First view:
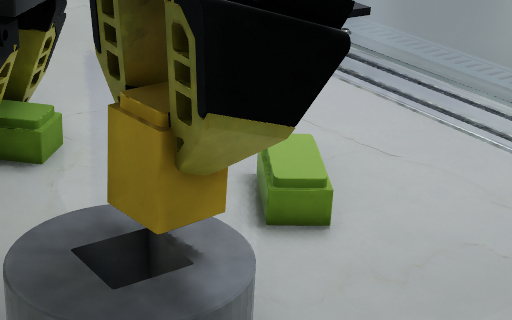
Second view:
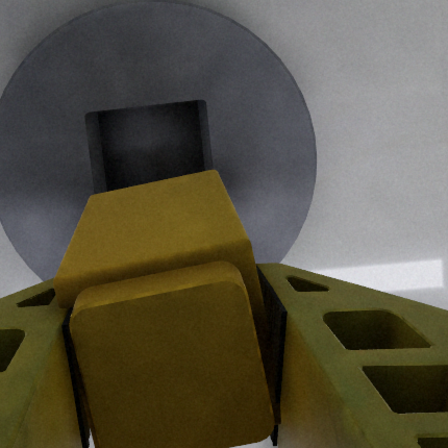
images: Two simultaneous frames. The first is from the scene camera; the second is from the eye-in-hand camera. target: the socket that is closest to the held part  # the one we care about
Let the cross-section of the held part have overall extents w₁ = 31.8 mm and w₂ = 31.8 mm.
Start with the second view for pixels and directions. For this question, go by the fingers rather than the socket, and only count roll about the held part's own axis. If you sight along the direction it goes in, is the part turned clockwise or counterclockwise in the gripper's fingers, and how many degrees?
Counterclockwise, 10 degrees
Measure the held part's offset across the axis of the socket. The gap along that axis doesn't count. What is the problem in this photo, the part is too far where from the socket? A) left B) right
B
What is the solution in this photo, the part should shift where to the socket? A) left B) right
A
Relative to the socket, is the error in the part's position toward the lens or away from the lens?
Away from the lens
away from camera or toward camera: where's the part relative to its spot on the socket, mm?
away from camera, 15.5 mm
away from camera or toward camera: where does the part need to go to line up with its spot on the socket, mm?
toward camera, 15.5 mm
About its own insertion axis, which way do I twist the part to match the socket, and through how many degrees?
Clockwise, through 6 degrees.
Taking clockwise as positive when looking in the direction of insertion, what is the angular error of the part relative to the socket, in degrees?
-6°
